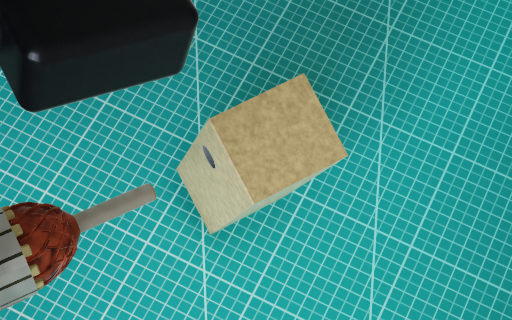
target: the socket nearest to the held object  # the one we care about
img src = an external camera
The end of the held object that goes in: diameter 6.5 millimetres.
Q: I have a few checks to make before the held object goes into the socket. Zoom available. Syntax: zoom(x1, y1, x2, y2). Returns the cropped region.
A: zoom(60, 70, 240, 250)
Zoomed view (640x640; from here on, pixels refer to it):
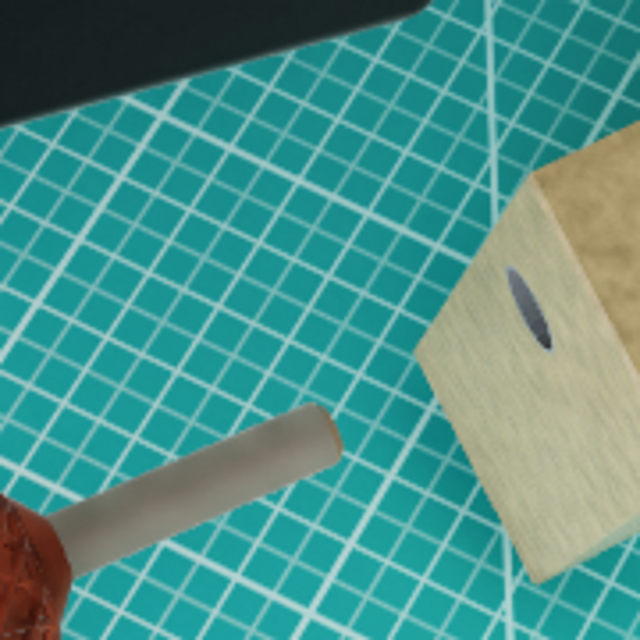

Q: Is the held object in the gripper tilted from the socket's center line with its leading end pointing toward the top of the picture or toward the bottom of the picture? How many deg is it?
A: 3° down

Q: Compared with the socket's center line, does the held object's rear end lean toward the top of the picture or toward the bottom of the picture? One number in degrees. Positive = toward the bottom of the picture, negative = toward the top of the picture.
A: -3

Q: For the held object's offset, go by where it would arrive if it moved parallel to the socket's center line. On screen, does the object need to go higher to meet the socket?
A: Yes

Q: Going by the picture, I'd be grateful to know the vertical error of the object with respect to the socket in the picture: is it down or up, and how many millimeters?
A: Down, 1.9 mm

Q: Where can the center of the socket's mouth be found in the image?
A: (529, 309)

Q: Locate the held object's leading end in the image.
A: (332, 429)

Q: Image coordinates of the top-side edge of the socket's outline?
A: (509, 268)

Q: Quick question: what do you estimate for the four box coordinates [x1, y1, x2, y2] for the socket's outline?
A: [508, 268, 551, 350]

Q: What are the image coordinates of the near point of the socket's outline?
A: (538, 304)

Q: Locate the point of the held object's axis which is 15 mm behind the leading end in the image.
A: (190, 491)

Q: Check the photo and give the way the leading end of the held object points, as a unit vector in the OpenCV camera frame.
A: [0.87, -0.38, 0.31]

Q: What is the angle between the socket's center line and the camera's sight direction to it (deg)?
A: 78

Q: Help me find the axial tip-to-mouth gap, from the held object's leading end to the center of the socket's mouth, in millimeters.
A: 23.2

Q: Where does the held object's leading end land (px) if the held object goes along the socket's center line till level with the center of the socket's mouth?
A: (541, 325)

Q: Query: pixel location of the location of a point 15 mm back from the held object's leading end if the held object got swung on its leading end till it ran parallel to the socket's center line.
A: (192, 498)
